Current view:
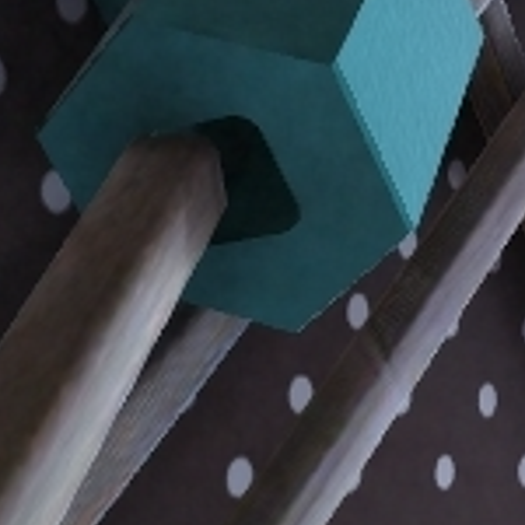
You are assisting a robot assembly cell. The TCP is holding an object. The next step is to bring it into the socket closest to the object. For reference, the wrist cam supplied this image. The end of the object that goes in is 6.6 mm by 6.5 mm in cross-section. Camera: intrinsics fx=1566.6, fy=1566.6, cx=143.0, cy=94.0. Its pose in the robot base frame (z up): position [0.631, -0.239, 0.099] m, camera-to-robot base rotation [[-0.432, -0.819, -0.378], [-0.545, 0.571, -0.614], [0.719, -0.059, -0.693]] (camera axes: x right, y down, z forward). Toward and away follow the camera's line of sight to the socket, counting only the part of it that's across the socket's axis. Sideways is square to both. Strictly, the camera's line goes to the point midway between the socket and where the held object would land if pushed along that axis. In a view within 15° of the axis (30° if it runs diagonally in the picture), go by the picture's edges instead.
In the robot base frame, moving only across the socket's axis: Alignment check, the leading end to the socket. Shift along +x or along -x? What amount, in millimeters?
1.7 mm -x
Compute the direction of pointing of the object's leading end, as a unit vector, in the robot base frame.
[-0.06, -0.95, -0.29]
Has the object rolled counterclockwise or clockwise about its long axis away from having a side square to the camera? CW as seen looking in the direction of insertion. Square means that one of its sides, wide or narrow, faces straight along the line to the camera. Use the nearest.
Counterclockwise
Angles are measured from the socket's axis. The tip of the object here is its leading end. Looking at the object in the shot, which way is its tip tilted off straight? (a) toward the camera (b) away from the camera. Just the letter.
b
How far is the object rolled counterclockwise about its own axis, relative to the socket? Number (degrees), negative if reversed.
-15.7
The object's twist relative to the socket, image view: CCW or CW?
CW
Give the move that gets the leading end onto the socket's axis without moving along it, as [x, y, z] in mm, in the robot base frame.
[-1.7, -0.5, 2.0]
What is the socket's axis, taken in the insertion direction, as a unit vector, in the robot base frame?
[0.00, -0.97, -0.25]
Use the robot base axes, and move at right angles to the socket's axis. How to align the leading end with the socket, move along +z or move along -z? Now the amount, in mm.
2.0 mm +z
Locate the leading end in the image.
x=180, y=170
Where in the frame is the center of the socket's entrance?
x=217, y=183
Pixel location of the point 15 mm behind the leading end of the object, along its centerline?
x=103, y=297
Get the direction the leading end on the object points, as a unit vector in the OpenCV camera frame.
[0.33, -0.48, 0.81]
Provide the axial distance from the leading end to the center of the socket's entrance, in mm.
0.3
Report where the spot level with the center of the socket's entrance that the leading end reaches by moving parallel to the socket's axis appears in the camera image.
x=181, y=168
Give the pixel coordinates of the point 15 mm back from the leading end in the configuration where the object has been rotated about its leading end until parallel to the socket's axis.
x=100, y=310
